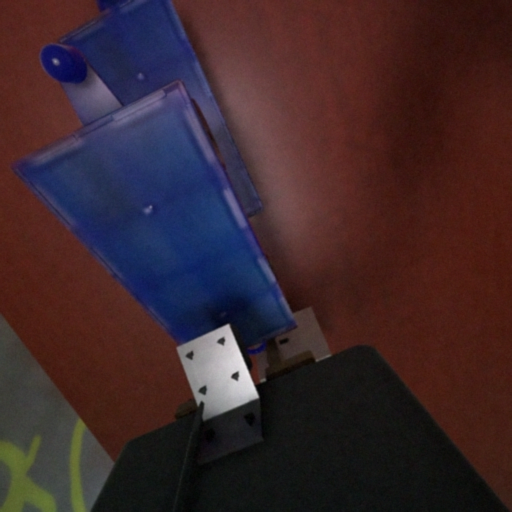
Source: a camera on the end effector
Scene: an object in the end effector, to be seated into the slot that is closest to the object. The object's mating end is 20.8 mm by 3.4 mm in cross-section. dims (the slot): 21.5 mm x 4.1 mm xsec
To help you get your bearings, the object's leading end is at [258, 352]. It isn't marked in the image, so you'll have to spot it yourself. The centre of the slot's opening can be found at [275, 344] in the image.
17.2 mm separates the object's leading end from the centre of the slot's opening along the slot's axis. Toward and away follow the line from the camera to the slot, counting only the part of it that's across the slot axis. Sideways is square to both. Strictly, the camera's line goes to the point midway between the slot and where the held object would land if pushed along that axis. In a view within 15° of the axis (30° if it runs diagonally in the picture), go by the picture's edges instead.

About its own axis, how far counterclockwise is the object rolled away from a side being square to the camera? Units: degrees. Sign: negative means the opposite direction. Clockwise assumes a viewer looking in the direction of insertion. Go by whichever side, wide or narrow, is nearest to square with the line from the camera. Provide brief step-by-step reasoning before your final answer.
Across its leading end, its midline runs from [252, 354] to [264, 349]
Square to the camera, that would run from [252, 356] to [263, 348]
So it's rolled about 19° clockwise
Answer: -19
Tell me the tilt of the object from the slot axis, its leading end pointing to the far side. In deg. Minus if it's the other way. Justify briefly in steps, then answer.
If it were straight, the object would be seen about 38° from end-on
It's seen about 39° from end-on
Its rear end leans 39 - 38 = 1° to the far side, so its leading end points to the near side
Answer: -1
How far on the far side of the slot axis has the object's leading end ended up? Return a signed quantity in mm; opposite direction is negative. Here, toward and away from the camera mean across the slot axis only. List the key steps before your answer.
Leading end at [258, 352], slot at [275, 344]
Gap along the axis ≈ 17.2 mm
Pushed straight in, it lands at [266, 363]
Its miss has a component of 10.2 px to the near side
Scale that way ≈ 1.04 px/mm
Offset = 10.2 / 1.04 = 9.8 mm
Answer: -9.8
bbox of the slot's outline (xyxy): [262, 338, 287, 351]
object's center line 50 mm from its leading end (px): [230, 310]
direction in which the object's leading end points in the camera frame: [0.37, 0.75, 0.55]
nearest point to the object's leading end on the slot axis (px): [268, 332]
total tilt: 2°
